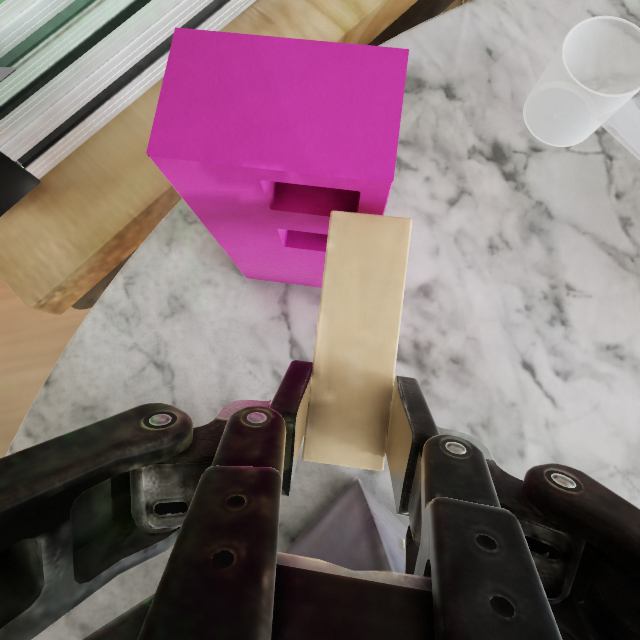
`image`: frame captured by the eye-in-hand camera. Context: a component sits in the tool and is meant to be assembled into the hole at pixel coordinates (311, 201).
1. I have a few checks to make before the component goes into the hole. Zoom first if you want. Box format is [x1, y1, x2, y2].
[130, 110, 510, 490]
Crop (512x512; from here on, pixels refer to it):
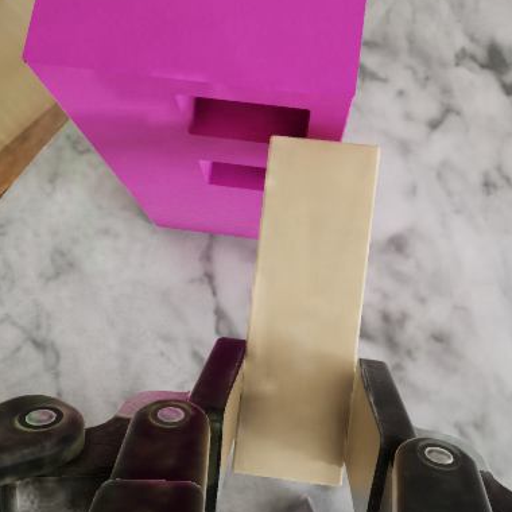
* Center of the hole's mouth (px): [244, 123]
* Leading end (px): [323, 148]
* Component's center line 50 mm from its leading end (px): [298, 362]
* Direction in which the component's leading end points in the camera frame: [0.12, -0.99, 0.01]
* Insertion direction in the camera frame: [0.14, -0.98, 0.16]
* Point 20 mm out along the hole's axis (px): [232, 204]
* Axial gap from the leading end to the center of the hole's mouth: 3.5 mm
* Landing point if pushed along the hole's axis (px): [325, 134]
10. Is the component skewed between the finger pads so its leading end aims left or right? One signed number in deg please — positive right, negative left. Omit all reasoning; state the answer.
-1
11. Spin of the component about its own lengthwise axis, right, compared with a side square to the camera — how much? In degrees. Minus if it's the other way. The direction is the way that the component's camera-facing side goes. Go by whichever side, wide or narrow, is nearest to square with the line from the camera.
+2
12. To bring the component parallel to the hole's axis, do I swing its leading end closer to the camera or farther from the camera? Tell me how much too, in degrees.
Farther, 9°
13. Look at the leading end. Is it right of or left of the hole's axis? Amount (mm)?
Right, 19.0 mm
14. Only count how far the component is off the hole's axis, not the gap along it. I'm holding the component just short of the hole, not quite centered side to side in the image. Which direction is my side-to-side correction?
Leftward.
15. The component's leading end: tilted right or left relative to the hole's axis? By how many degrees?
Left, 1°
